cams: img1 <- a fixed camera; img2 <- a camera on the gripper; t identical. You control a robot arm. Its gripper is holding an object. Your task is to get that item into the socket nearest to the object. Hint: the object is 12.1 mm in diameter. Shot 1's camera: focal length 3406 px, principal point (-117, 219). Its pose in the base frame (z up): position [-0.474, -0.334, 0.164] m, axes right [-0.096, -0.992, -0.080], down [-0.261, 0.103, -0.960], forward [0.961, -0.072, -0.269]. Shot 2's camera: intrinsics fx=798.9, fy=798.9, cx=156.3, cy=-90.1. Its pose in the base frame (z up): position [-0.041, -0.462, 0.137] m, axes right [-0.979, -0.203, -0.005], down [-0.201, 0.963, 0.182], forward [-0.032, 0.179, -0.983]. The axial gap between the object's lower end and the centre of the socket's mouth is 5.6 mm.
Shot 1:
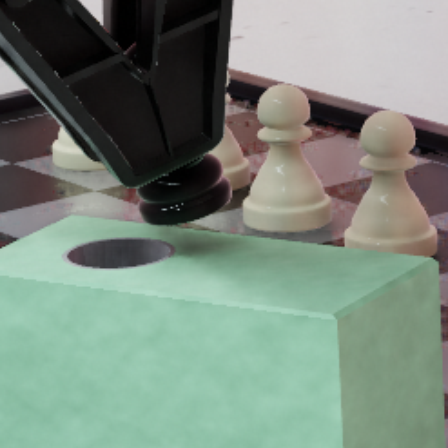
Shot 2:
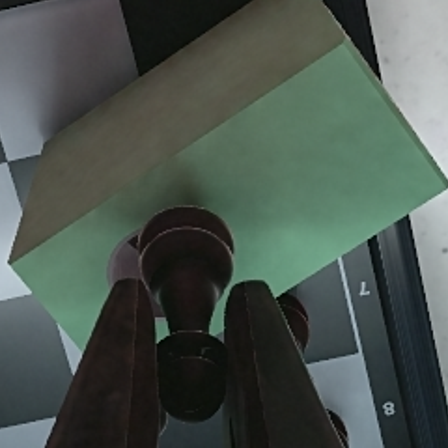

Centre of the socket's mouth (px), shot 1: (118, 253)
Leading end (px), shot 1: (187, 207)
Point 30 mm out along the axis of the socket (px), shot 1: (104, 27)
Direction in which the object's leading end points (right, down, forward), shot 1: [0.28, 0.90, 0.32]
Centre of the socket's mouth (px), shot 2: (160, 274)
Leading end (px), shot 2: (185, 240)
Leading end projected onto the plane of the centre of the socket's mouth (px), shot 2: (184, 216)
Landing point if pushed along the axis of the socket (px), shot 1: (189, 248)

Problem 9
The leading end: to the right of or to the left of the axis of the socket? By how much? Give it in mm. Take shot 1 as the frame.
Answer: 9.2 mm right

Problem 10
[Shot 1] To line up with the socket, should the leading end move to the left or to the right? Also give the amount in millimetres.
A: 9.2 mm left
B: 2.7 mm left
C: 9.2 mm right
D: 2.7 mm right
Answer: A

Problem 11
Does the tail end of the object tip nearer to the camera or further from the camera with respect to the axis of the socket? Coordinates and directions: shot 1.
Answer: Nearer

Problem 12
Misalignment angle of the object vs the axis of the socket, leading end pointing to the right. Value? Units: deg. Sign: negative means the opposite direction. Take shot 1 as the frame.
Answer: 11.6

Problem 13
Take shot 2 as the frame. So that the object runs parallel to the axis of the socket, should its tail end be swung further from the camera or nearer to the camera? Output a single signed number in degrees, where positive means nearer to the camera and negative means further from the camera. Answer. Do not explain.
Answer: 12.5

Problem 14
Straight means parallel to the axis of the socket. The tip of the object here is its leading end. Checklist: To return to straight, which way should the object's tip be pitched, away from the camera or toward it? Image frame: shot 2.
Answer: The tip should be pitched 12.5° away from the camera.
